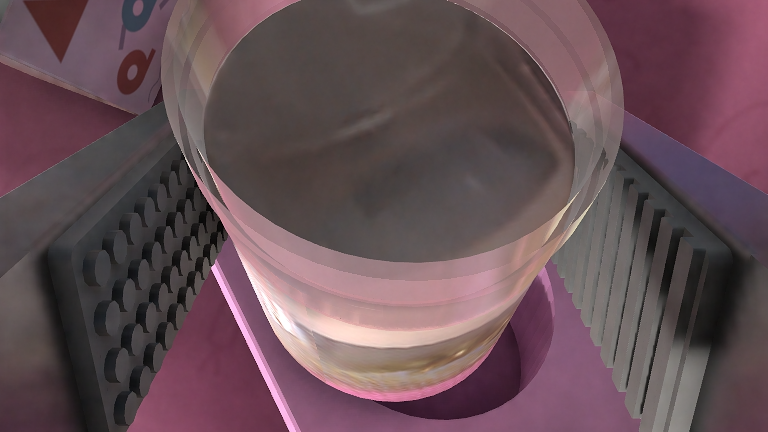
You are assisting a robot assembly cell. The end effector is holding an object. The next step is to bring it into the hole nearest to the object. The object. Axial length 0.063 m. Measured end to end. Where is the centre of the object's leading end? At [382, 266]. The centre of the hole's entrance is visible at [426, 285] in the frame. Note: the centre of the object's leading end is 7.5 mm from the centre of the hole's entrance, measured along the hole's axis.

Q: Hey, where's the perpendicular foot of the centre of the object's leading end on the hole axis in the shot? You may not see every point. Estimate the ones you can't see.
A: [429, 268]

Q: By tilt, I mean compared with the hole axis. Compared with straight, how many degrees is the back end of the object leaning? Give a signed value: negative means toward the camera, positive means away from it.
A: -6°

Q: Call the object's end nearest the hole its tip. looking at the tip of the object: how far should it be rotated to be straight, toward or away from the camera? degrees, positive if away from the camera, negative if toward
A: -6°

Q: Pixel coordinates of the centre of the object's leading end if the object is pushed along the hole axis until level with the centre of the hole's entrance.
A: [381, 283]

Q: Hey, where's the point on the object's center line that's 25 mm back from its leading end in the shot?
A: [384, 208]

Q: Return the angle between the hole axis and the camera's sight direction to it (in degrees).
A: 28°
